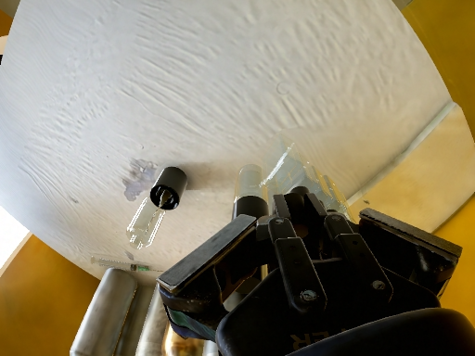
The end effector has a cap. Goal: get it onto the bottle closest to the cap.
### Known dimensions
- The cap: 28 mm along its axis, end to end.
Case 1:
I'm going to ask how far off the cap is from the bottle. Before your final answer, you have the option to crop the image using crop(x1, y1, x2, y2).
crop(250, 150, 350, 250)
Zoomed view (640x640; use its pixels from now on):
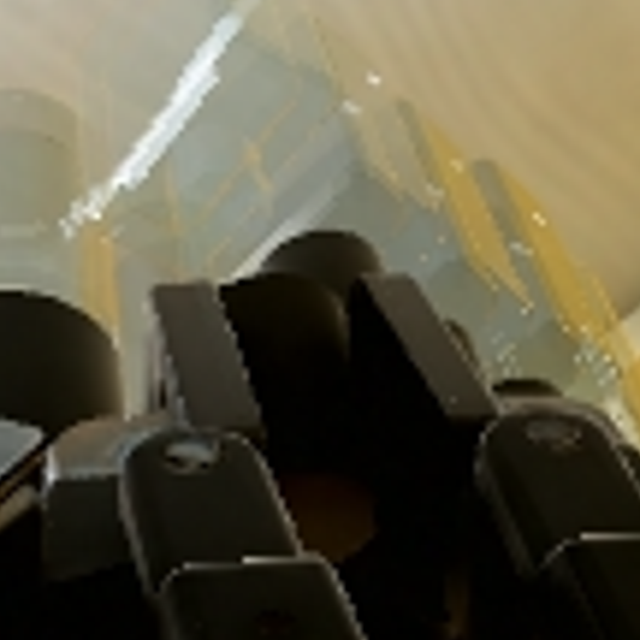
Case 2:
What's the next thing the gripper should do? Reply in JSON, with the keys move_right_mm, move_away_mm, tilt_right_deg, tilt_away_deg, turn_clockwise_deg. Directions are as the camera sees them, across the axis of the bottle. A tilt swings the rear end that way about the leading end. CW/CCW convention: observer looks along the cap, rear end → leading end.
{"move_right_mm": -2.0, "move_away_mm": -3.7, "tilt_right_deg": 1, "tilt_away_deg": -12, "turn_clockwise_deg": 0}
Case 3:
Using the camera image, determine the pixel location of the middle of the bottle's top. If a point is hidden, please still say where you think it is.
[222, 212]
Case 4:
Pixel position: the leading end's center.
[263, 329]
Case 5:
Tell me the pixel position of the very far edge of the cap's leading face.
[273, 380]
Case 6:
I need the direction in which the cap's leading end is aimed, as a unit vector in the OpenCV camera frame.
[0.01, -0.68, 0.73]
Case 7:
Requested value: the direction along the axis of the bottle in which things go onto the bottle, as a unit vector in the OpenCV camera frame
[0.05, -0.52, 0.85]
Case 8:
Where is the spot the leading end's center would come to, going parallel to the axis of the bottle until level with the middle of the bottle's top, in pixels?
[242, 233]
